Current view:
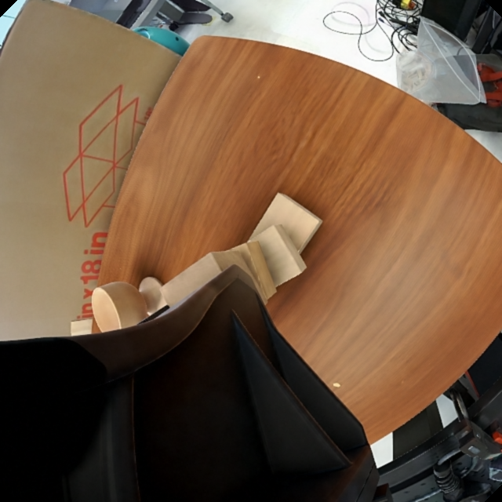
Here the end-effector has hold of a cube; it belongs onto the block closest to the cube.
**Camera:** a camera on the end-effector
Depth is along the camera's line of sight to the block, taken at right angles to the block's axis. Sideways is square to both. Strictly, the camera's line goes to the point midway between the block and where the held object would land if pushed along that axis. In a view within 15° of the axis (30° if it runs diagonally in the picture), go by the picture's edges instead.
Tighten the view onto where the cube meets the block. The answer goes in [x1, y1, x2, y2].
[160, 200, 290, 330]
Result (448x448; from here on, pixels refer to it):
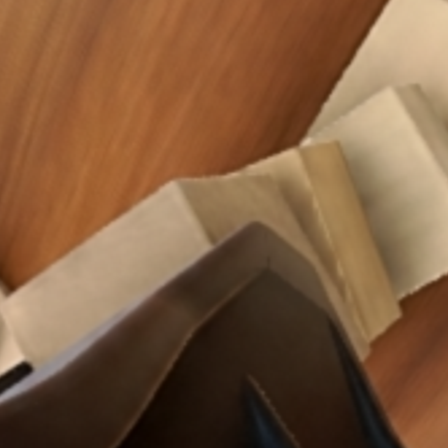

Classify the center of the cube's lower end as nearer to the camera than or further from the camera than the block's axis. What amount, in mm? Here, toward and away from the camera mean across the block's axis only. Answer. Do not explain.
2.8 mm further

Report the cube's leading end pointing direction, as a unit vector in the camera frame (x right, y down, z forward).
[0.30, -0.04, 0.95]

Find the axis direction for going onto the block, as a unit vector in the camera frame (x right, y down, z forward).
[0.43, -0.12, 0.89]

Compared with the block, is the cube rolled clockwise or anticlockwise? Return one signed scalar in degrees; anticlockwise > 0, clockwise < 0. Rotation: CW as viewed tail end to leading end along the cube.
11.4

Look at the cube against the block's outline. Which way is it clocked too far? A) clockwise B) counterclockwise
B

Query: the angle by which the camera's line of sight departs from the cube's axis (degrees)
25.9

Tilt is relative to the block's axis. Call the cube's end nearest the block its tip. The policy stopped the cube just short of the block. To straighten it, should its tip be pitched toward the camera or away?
Its tip should be pitched toward the camera.

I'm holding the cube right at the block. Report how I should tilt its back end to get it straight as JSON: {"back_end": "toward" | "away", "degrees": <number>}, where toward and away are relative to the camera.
{"back_end": "away", "degrees": 9.2}

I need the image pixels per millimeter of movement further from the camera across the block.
5.8

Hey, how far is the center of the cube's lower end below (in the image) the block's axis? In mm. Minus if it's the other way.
3.9

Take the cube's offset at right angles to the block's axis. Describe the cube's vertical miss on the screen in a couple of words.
Too far down

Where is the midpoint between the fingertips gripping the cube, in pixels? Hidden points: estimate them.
[169, 306]

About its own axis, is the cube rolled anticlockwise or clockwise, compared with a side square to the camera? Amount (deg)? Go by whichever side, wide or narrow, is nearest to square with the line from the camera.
3.5° anticlockwise

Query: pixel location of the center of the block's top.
[247, 274]

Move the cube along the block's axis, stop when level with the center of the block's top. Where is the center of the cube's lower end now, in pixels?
[245, 306]

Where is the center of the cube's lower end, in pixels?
[235, 311]

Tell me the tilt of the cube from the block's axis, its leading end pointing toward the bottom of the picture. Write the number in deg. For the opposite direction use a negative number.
0.6
